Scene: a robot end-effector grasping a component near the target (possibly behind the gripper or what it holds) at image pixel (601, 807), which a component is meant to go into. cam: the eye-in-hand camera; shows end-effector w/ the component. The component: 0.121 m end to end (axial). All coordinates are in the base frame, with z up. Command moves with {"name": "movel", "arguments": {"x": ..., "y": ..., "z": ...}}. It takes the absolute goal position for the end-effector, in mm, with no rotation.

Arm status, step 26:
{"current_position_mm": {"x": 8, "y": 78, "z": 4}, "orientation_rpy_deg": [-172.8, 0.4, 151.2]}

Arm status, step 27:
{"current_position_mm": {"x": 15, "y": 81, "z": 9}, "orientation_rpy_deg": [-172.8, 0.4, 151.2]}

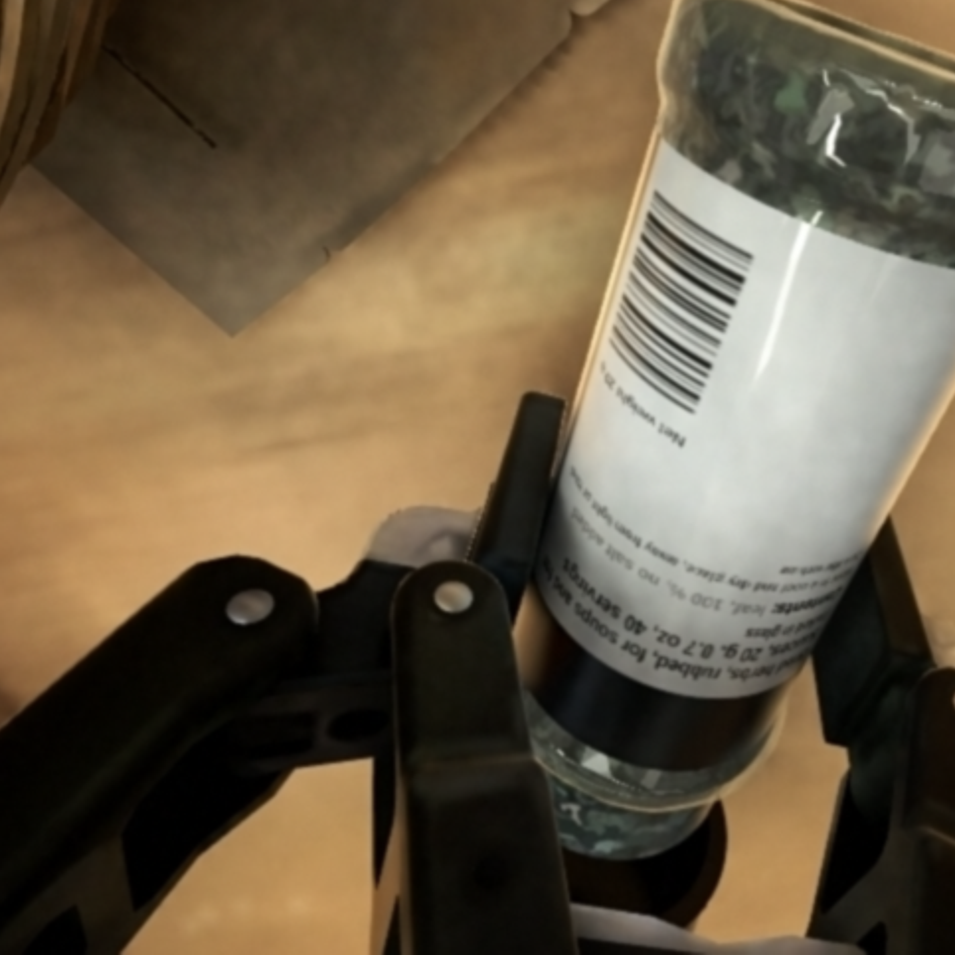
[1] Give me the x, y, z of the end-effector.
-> {"x": 15, "y": 81, "z": 9}
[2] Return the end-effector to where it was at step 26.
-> {"name": "movel", "arguments": {"x": 8, "y": 78, "z": 4}}
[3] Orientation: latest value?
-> [-172.8, 0.4, 151.2]
